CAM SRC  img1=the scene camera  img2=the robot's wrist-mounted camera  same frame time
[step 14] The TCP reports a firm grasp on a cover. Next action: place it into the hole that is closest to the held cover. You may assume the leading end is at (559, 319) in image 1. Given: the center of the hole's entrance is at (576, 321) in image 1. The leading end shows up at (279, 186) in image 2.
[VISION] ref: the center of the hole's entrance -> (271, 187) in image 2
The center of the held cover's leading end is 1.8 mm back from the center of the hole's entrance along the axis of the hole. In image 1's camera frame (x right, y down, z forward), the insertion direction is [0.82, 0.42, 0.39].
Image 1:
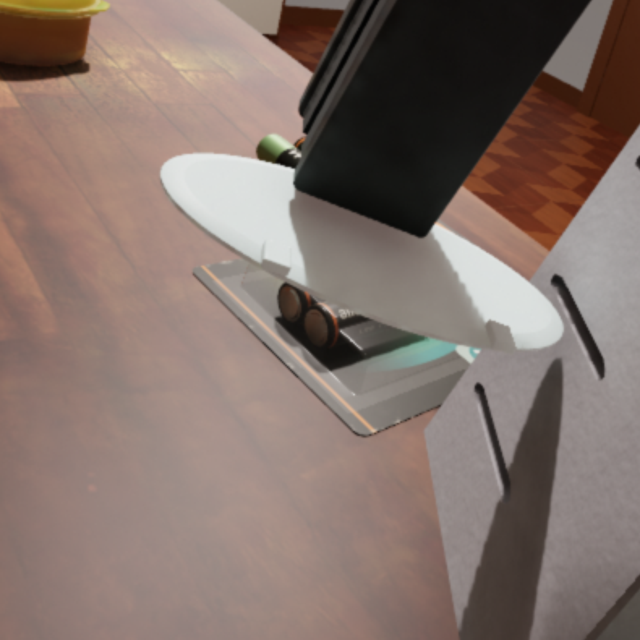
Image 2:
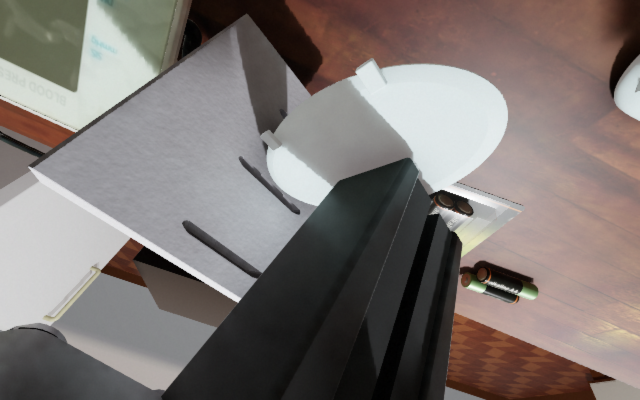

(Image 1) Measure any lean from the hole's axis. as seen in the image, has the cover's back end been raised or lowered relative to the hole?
it's been lowered.
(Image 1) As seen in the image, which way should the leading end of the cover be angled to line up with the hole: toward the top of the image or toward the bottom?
bottom
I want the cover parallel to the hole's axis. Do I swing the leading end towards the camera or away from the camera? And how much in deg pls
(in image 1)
0.8° away
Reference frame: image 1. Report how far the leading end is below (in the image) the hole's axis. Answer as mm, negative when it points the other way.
0.9
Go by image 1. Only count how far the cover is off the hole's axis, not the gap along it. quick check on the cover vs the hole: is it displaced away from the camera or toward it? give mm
away from the camera, 2.2 mm
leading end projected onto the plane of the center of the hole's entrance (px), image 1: (568, 323)
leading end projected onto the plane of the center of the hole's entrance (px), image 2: (277, 187)
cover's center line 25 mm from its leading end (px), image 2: (327, 168)
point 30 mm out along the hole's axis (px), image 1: (427, 252)
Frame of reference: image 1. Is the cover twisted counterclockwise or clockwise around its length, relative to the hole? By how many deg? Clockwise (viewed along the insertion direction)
0.9° clockwise
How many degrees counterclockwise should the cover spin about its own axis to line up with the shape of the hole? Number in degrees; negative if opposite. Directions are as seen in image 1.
0.9
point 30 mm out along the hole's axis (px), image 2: (328, 170)
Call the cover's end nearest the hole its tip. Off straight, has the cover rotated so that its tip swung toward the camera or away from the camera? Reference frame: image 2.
Toward the camera
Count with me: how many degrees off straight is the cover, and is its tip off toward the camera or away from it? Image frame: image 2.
2.5 degrees, toward the camera.
